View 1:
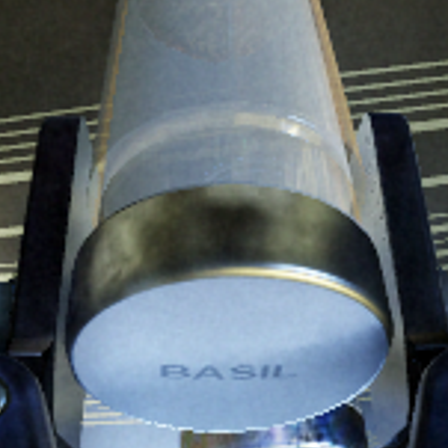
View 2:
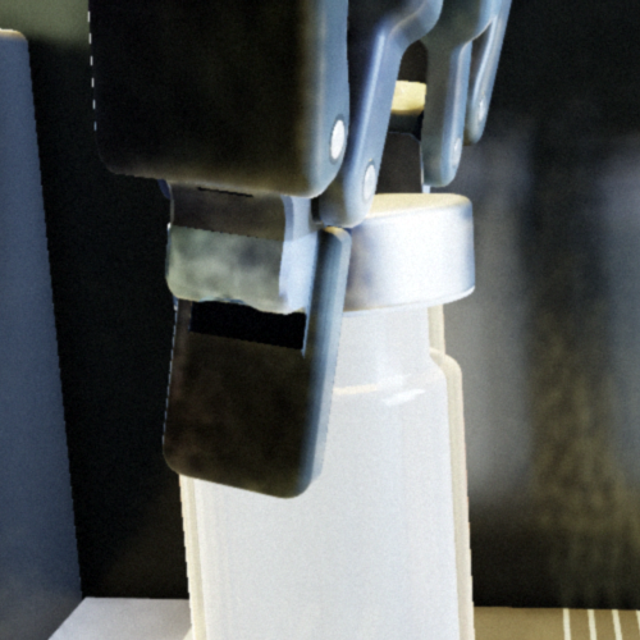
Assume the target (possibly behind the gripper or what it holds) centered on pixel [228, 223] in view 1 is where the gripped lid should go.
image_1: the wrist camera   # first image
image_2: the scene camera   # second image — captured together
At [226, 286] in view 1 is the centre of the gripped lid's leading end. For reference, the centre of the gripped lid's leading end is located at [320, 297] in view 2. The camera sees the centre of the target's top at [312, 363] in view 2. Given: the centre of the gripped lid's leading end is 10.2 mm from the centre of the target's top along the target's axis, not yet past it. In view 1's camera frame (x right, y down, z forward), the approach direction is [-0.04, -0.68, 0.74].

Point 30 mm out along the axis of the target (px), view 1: [237, 401]
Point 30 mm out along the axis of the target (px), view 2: [299, 166]
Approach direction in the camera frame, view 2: [0.10, 0.98, 0.17]
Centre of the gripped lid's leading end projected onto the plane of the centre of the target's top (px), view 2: [325, 364]
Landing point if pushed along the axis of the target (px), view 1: [224, 232]
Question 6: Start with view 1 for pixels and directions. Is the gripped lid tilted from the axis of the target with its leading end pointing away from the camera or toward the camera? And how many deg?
Toward, 0.4°
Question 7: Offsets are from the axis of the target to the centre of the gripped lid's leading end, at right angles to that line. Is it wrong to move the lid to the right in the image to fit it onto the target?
No
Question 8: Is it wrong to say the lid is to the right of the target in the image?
Yes
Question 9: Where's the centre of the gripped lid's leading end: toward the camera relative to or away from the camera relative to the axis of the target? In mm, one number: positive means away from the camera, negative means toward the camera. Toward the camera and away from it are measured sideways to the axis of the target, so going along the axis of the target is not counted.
2.1
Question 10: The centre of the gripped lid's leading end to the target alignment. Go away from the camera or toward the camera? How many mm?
Toward, 2.1 mm
